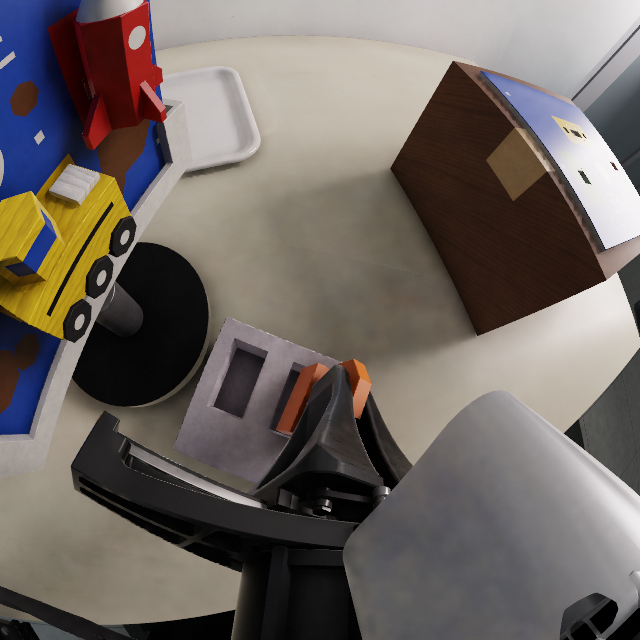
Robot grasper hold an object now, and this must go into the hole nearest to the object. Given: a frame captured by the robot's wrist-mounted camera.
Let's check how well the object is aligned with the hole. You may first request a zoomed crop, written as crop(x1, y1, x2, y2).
crop(230, 300, 410, 480)
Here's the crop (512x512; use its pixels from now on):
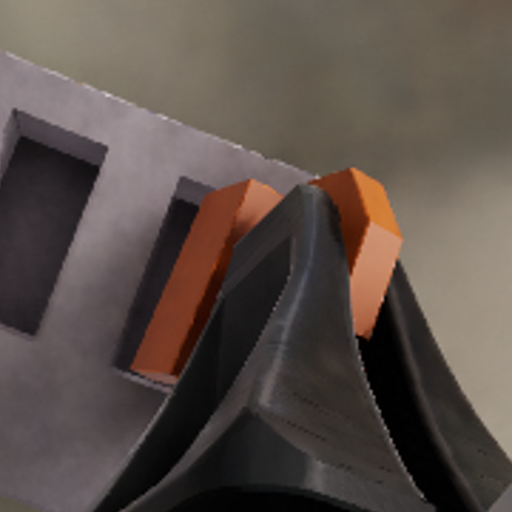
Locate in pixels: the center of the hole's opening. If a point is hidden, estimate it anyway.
(193, 291)
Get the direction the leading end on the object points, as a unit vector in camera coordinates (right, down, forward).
[-0.46, 0.28, 0.85]
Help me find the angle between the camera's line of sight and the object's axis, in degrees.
24 deg
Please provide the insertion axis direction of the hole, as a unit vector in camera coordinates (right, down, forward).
[-0.20, 0.28, 0.94]
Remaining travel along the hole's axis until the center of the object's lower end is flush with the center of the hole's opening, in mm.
Can't tell exactly when looking along the axis: about 0 to 17 mm. A look from the side would settle it.
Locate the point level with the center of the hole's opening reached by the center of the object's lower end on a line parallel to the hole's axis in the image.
(202, 298)
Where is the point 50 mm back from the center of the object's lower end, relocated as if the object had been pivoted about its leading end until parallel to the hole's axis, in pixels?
(253, 292)
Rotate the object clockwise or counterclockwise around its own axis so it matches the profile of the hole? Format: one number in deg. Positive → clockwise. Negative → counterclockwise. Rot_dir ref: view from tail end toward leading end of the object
-5
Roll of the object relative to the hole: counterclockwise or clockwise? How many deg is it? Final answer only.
Clockwise, 5 deg
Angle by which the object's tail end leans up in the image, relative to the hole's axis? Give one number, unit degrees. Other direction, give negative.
2
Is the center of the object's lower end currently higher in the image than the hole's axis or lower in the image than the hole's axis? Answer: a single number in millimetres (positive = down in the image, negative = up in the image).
1.6
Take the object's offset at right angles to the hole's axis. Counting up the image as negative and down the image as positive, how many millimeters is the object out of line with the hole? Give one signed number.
+1.6 mm
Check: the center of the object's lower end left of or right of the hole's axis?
Right
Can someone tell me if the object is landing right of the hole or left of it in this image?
It's landing right of it.
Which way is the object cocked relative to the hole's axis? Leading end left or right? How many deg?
Left, 16 deg
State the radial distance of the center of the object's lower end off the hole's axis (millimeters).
2.4 mm
